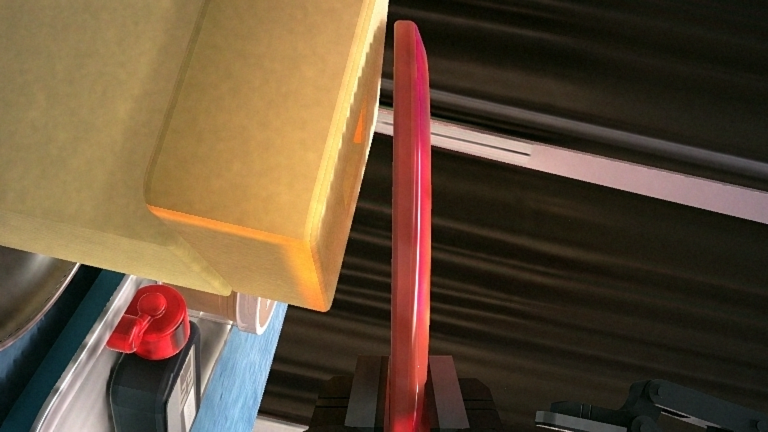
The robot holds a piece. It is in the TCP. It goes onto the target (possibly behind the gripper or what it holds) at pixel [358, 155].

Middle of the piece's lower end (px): (392, 233)
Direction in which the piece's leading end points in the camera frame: [-1.00, -0.01, 0.01]
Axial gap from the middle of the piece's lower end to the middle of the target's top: 12.0 mm
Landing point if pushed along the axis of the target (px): (343, 222)
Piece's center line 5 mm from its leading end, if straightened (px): (412, 237)
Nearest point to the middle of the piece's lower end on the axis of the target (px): (406, 165)

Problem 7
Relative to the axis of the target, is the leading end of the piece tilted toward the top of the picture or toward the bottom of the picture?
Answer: Down

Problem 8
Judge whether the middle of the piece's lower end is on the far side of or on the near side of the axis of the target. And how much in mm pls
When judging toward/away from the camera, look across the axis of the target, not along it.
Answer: Hard to tell from this view: probably between 14.0 mm to the near side and 0.0 mm. A closer look or another angle would help.
